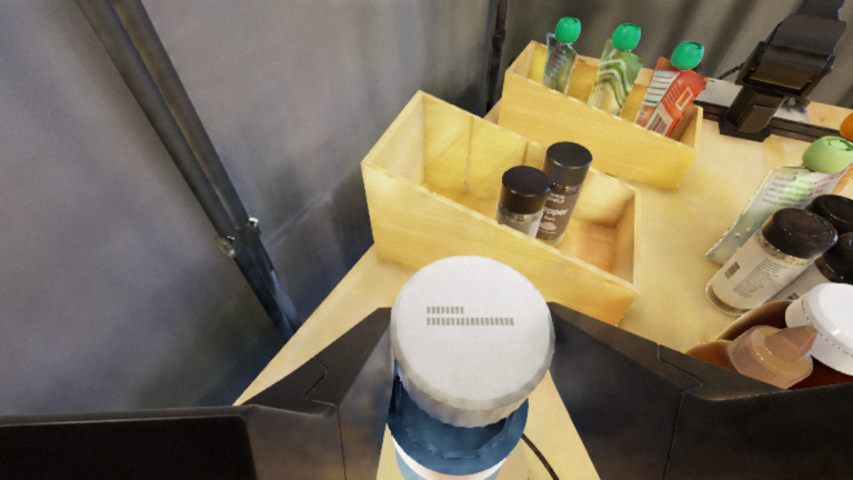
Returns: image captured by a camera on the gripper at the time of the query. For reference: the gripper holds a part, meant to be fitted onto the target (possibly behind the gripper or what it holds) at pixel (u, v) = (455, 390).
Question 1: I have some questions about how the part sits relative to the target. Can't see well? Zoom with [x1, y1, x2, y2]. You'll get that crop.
[300, 160, 620, 480]
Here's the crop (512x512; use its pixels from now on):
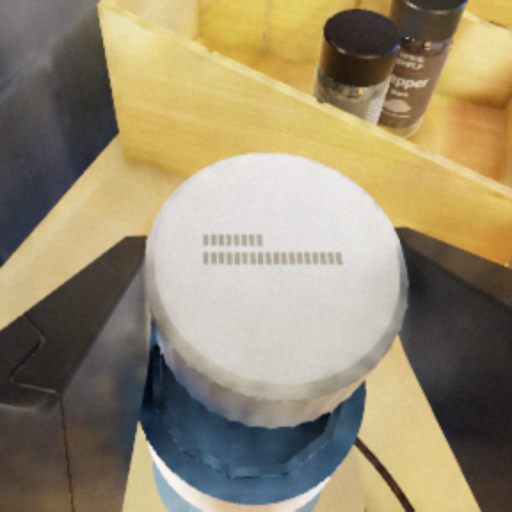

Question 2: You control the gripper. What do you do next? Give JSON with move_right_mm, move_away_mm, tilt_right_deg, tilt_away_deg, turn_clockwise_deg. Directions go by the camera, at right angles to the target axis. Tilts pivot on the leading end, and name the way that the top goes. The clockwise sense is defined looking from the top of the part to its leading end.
{"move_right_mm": -1.3, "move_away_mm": -9.8, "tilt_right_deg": -2, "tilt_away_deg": 5, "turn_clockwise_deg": 0}

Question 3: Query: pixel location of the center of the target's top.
(248, 368)

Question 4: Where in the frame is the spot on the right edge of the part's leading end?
(377, 328)

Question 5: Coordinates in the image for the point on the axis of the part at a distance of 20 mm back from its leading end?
(274, 261)

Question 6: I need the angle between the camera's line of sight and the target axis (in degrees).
20.1 degrees

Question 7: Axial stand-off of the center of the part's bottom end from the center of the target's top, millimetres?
4.6 mm

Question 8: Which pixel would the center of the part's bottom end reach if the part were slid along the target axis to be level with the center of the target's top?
(262, 318)
